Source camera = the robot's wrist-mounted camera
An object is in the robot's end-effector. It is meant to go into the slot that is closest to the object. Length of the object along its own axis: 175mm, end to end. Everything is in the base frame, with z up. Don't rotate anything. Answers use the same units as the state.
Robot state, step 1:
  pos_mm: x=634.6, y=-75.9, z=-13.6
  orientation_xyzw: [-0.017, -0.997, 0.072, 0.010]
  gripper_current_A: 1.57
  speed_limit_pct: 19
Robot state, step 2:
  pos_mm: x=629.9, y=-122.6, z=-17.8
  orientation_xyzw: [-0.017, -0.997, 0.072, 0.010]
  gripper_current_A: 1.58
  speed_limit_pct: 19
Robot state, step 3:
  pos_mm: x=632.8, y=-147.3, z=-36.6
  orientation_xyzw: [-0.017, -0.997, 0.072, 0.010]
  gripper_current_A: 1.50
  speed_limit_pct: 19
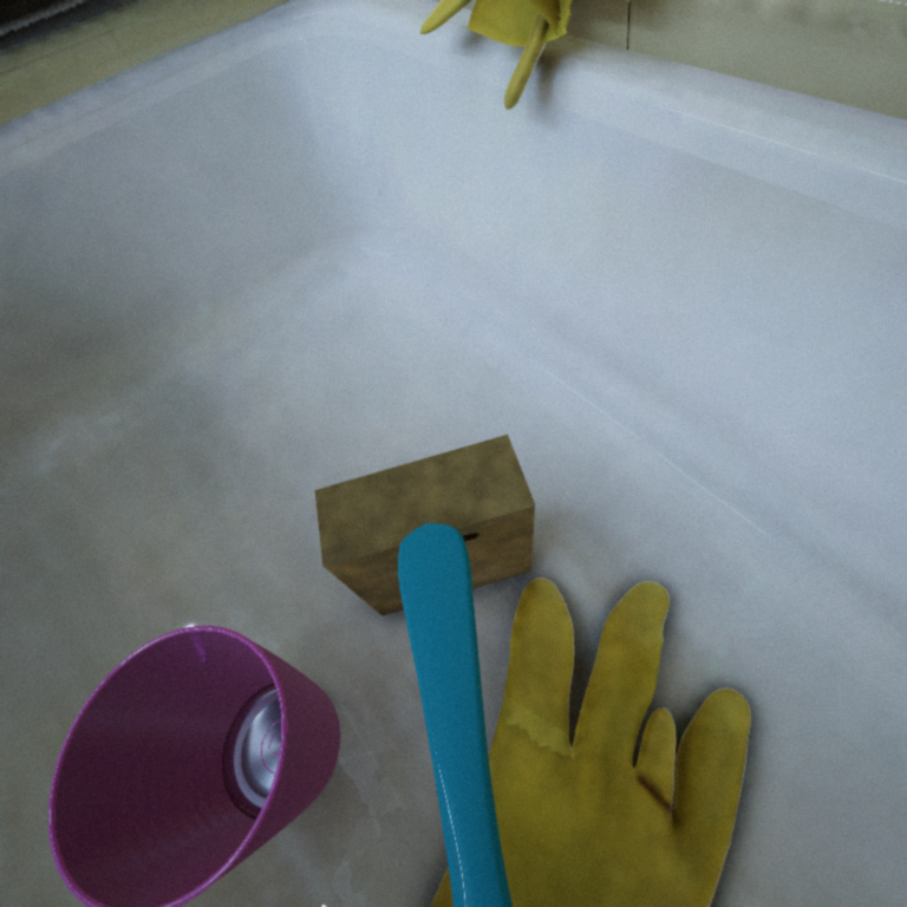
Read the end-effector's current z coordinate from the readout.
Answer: -36.6 mm
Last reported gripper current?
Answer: 1.50 A
